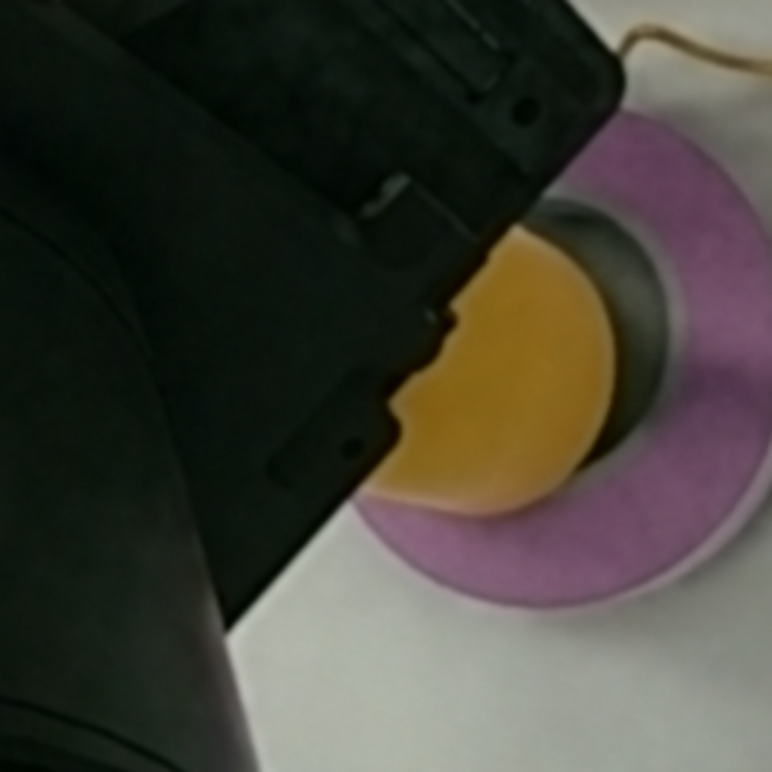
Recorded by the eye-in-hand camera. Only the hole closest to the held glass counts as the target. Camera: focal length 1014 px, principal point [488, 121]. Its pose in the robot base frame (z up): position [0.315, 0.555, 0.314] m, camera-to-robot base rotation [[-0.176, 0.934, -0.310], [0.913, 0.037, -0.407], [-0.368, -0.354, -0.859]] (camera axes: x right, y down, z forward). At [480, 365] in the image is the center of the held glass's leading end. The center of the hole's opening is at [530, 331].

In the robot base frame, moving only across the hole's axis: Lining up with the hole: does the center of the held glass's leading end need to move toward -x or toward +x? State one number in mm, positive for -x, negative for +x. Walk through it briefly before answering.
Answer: Move toward the bottom of the picture ≈ -15.1 mm, along [0.97, -0.26, 0.00]
Move away from the viewer ≈ -9.6 mm, along [-0.26, -0.97, 0.00]
x: -15.1 × 0.97 + -9.6 × -0.26 = -12.2 mm
Answer: 12.2
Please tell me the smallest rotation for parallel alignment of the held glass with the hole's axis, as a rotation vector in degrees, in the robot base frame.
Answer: [-1, 0, 0]
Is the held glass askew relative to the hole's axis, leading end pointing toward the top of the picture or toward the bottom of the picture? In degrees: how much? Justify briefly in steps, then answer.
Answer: Leading end at [480, 365]
20 mm back along its center line: [452, 354]
If it were straight, that would be at [453, 355]
The difference has a component of 0.1 px toward the top of the picture
At about 3.65 px/mm, that's 0.1 / 3.65 = 0.0 mm
Its tail end leans asin(0.0 / 20) = 0° that way
Answer: 0°
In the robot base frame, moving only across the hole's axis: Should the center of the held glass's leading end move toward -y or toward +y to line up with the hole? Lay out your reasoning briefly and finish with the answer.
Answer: Move toward the bottom of the picture ≈ -15.1 mm, along [0.97, -0.26, 0.00]
Move away from the viewer ≈ -9.6 mm, along [-0.26, -0.97, 0.00]
y: -15.1 × -0.26 + -9.6 × -0.97 = 13.2 mm
Answer: +y
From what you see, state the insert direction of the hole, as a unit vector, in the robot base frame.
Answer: [0.00, 0.00, -1.00]
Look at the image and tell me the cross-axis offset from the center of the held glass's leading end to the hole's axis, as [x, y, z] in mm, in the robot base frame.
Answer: [-12.1, 13.2, 0.0]
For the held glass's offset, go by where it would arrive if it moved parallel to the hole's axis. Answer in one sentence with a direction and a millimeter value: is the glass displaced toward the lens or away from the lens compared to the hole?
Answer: It is displaced 9.6 mm away from the lens.
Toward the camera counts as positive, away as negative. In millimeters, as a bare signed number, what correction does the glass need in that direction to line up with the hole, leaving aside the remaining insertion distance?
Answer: 9.6
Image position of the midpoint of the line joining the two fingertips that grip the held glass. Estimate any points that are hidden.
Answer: [50, 161]
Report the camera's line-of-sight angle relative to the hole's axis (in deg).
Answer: 22°
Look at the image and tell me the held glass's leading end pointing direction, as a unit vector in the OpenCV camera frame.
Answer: [0.38, 0.36, 0.85]
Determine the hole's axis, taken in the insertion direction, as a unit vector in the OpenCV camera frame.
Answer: [0.37, 0.35, 0.86]
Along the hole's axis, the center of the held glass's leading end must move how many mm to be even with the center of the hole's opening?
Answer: 1.9 mm
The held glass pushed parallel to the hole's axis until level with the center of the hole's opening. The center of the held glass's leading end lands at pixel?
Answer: [482, 366]
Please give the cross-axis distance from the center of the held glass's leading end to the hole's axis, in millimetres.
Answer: 17.9 mm
